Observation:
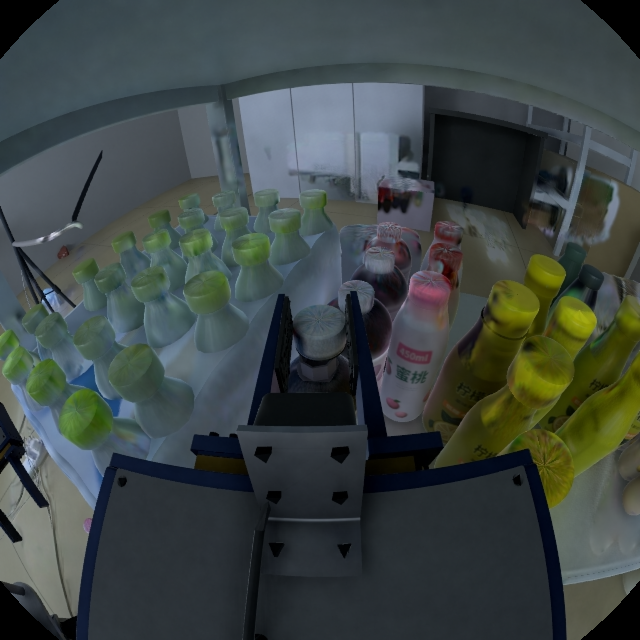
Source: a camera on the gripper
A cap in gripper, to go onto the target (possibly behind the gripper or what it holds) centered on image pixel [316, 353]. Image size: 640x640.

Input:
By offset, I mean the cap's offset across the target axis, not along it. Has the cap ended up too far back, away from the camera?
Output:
No

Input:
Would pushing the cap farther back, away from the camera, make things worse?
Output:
No
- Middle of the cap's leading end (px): [320, 342]
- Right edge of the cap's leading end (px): [346, 339]
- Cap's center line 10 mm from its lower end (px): [319, 330]
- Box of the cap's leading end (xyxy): [295, 324, 346, 361]
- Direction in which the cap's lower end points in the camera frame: [0.07, 0.74, 0.67]
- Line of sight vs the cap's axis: 43.8°
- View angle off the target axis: 41.2°
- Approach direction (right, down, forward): [0.06, 0.74, 0.67]
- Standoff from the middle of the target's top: 21.8 mm
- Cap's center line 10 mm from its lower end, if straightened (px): [319, 330]
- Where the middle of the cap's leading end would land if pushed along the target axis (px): [322, 364]
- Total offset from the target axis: 10.3 mm
